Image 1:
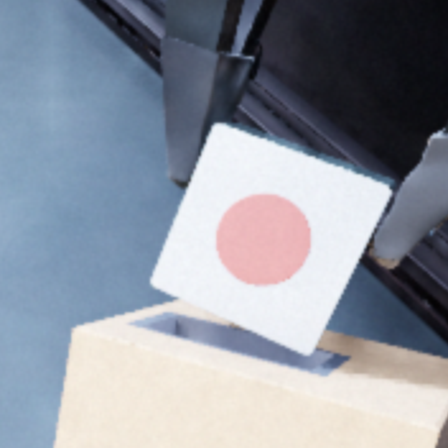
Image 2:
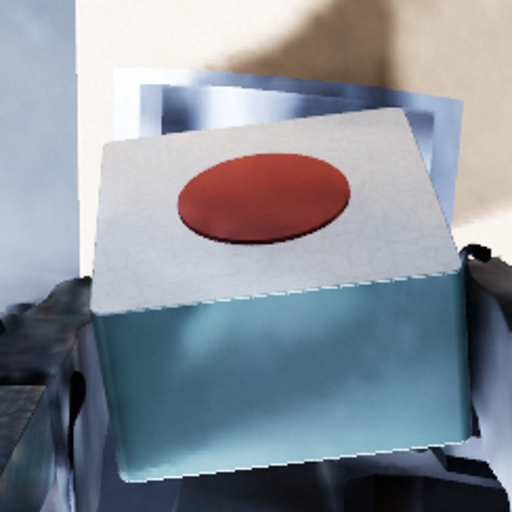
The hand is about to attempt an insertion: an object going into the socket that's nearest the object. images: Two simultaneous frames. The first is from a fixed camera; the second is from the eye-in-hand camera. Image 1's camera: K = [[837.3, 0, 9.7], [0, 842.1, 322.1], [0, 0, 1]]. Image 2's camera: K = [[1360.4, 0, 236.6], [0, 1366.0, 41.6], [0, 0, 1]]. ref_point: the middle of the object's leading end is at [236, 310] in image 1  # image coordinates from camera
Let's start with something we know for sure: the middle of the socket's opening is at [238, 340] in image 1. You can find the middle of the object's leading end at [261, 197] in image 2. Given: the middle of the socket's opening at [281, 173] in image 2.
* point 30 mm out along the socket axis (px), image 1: [266, 202]
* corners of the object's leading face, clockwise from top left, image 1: [148, 284], [174, 270], [322, 335], [310, 357]
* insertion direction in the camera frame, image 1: [-0.14, 0.96, 0.23]
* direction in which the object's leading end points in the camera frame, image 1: [-0.30, 0.88, 0.36]
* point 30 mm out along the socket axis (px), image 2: [240, 301]
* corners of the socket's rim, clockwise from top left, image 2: [138, 78], [435, 106], [421, 267], [138, 235]
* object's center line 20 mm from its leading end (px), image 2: [273, 290]
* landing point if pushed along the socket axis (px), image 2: [269, 174]
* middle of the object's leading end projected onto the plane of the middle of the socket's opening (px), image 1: [230, 338]

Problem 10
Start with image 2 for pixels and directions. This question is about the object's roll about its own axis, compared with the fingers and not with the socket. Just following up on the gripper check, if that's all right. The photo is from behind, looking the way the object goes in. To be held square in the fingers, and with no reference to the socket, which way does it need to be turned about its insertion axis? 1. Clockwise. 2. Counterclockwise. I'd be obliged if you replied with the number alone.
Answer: 1

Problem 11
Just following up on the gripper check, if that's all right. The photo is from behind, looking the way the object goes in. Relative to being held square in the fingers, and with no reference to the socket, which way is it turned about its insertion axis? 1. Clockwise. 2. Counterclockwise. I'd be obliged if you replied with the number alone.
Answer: 2

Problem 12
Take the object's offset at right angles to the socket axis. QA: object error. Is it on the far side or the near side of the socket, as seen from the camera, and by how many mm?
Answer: Far side, 0.6 mm

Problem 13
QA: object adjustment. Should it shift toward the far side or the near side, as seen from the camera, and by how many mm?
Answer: Near side, 0.6 mm

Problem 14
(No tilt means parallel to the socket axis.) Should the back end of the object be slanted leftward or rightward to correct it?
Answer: It should be slanted leftward.

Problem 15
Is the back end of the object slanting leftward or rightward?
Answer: It slants rightward.

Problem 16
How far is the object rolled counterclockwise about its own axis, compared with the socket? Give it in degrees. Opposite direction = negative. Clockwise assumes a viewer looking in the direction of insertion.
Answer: 8

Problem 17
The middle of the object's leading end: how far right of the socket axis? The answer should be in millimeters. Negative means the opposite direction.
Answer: -1.4

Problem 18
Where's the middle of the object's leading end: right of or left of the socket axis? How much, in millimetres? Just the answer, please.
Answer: 1.4 mm left

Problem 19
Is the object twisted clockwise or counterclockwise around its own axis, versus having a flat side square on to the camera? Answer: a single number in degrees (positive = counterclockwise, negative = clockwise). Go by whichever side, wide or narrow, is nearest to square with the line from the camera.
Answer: -1

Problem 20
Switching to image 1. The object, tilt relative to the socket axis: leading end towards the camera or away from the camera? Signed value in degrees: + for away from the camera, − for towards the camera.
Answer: 5

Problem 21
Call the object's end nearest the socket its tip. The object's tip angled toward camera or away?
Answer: away
